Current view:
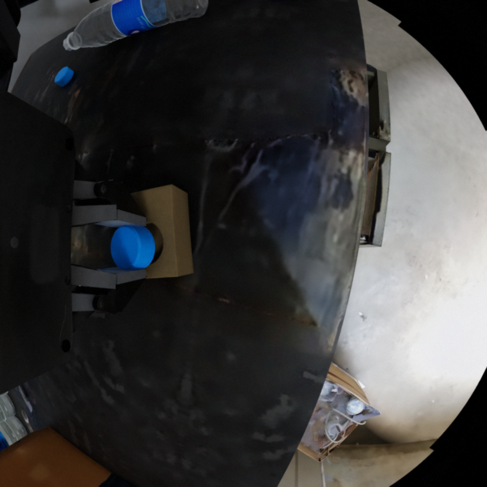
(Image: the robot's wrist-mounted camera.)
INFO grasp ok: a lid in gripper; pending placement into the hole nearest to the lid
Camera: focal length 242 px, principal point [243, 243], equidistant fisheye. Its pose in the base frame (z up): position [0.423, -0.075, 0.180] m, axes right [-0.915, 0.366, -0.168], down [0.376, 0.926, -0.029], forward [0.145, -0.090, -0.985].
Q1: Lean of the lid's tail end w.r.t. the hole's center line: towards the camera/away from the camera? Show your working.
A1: If it were straight, the lid would be seen about 34° from end-on
It's seen about 43° from end-on
Its tail end leans 43 - 34 = 9° away from the camera, so its leading end points towards the camera
=> away
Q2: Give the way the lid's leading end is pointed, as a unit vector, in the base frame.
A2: [-0.15, 0.03, -0.99]
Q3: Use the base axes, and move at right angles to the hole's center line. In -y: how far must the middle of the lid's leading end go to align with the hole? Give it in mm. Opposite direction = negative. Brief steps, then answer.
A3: Move down in the image ≈ -3.0 mm, along [0.40, 0.92, 0.00]
Move away from the camera ≈ 0.1 mm, along [0.92, -0.40, 0.00]
y: -3.0 × 0.92 + 0.1 × -0.4 = -2.8 mm
=> 2.8
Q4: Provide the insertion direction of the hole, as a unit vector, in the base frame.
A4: [0.00, 0.00, -1.00]
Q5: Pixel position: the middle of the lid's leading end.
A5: [139, 247]
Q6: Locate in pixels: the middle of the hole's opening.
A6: [144, 243]
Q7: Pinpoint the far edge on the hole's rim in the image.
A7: [127, 242]
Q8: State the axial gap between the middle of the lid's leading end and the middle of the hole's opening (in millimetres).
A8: 6.9 mm
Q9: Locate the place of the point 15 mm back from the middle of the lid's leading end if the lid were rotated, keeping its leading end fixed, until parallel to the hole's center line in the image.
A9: [126, 247]
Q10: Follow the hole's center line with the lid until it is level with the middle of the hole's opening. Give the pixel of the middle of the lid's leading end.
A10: [144, 247]
